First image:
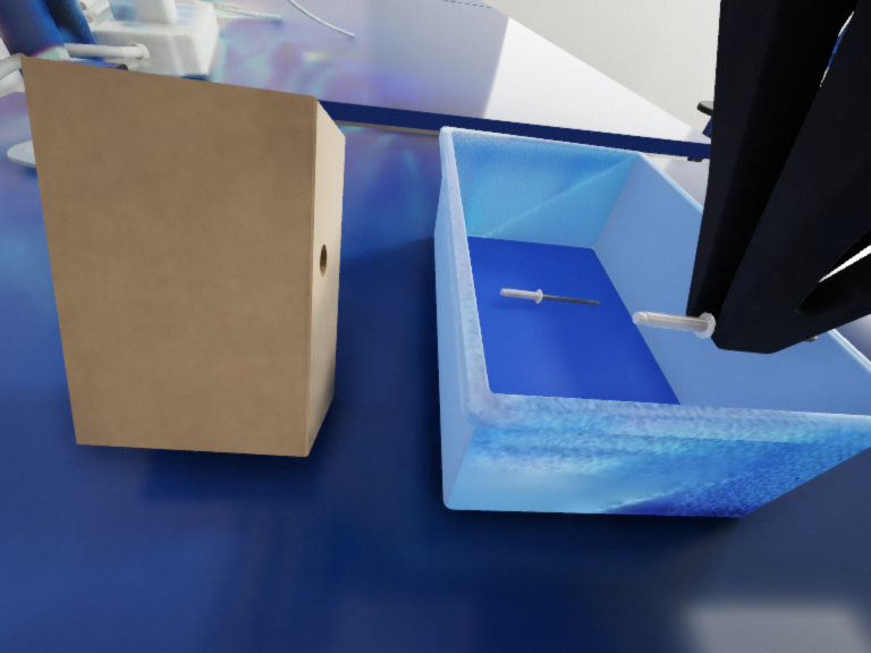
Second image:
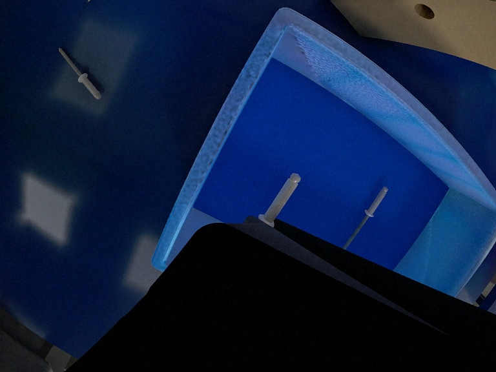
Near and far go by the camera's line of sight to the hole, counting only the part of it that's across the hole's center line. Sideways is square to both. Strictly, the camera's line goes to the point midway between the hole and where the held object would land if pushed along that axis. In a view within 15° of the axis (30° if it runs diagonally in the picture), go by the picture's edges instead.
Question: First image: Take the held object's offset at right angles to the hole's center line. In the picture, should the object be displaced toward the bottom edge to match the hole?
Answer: No

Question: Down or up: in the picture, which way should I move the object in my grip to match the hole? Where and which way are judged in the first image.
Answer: up

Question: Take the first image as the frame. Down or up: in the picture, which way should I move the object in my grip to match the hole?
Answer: up

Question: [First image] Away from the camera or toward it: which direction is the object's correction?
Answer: Away from the camera.
